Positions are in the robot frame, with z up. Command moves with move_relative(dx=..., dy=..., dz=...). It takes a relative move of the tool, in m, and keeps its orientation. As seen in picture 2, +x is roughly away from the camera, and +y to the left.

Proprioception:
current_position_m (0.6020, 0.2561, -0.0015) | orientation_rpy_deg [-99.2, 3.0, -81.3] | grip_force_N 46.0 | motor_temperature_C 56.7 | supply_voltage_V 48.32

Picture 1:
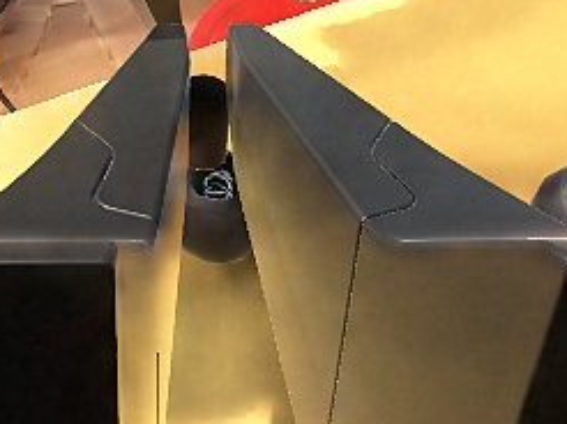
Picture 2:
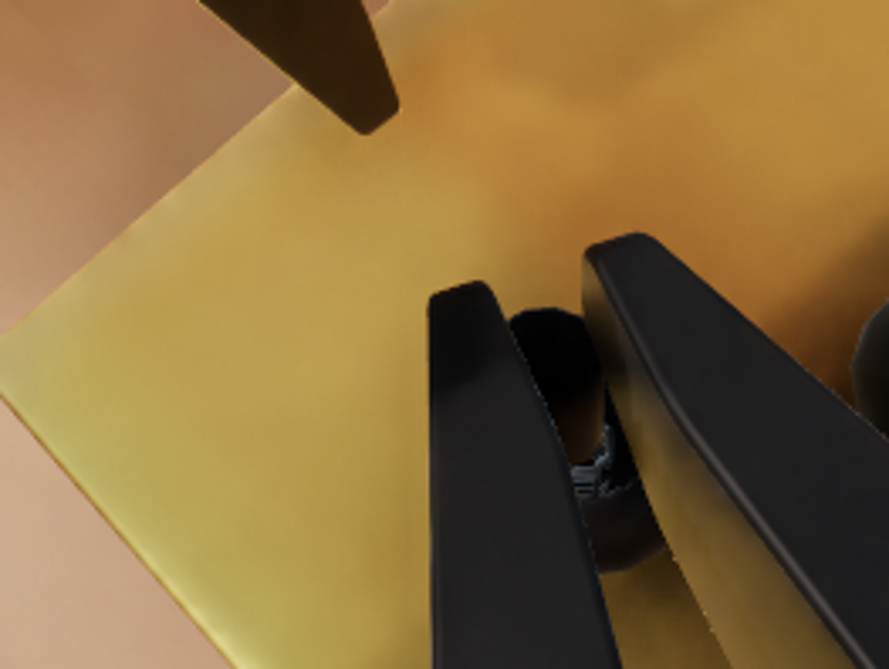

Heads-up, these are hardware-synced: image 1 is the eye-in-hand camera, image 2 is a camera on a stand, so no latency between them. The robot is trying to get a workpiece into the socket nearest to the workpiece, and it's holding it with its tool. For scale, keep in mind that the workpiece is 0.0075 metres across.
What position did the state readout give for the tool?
(0.6020, 0.2561, -0.0015)
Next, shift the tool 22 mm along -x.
move_relative(dx=-0.0220, dy=0.0000, dz=0.0000)
